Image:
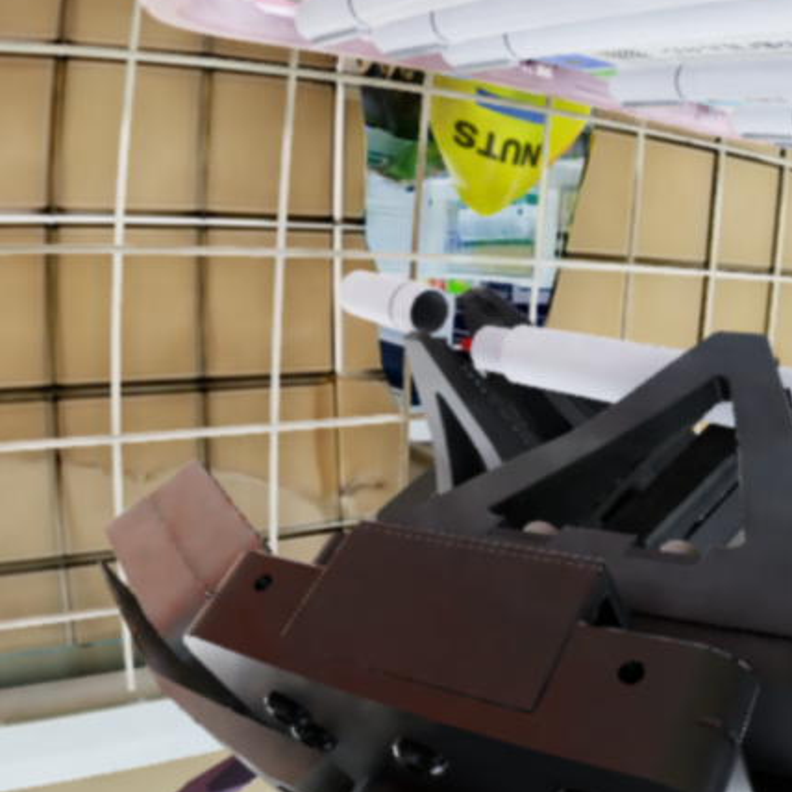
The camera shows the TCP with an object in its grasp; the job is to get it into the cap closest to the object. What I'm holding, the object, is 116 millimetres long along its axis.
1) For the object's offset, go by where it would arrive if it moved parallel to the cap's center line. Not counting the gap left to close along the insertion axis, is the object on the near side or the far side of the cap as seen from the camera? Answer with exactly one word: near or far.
near
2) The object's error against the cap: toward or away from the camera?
Toward
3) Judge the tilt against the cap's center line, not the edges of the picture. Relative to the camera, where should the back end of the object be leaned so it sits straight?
Toward the camera
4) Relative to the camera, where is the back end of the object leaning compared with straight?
Away from the camera
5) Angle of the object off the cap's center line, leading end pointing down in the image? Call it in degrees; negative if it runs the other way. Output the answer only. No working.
5
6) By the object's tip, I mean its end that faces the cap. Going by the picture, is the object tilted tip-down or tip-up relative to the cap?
tip-down
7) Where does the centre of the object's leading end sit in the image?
(461, 343)
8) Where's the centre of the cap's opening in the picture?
(429, 311)
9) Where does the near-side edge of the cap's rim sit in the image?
(411, 306)
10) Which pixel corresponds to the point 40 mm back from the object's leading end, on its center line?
(599, 368)
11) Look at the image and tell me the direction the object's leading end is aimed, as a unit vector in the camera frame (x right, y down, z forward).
[-0.78, -0.16, 0.61]
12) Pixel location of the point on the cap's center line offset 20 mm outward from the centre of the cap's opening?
(473, 323)
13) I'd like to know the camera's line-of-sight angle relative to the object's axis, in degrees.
48°
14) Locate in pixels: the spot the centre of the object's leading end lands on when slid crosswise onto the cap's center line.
(473, 324)
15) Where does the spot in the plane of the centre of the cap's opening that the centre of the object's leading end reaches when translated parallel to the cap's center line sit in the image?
(418, 329)
